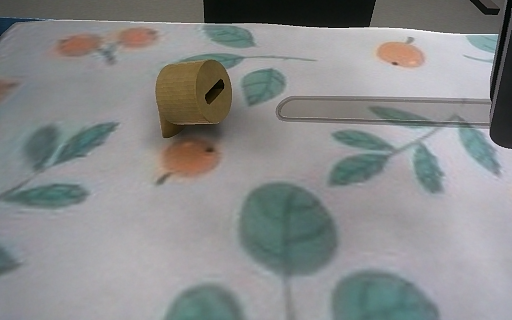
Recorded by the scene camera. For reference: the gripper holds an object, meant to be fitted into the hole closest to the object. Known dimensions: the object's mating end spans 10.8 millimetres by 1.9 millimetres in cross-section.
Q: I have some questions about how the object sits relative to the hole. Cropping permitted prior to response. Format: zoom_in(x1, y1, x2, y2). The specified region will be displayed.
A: zoom_in(130, 0, 390, 260)
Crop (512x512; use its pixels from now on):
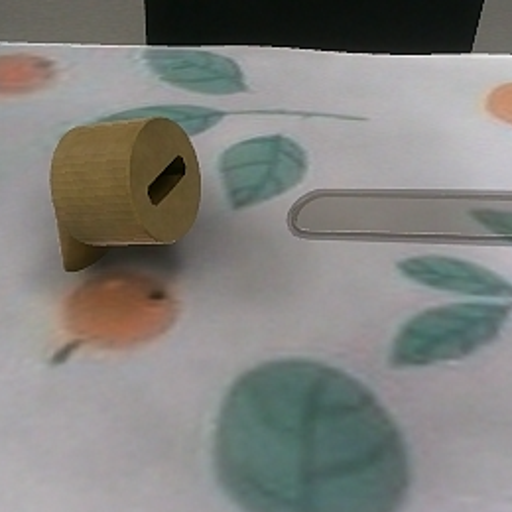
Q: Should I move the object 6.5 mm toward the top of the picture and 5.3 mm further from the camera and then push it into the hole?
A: No. Tilt the object's tail end 4 degrees toward the top of the picture and 2 degrees nearer to the camera, pivoting on its leading end. Turn it 12 degrees clockwise, as seen from its tail end. Then make that move, and slide it straight in.
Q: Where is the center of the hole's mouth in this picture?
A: [167, 180]
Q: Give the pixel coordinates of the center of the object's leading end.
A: [289, 212]
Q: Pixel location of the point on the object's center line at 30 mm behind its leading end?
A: [485, 220]
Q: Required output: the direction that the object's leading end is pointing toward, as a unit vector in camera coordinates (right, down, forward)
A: [-0.89, -0.09, 0.44]
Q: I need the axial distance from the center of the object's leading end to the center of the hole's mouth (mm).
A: 26.5 mm
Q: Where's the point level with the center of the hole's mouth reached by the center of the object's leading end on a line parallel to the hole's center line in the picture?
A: [152, 218]
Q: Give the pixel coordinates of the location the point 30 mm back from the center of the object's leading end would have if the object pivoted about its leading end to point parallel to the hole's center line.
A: [483, 204]
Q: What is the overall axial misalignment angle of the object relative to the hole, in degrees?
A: 5 degrees
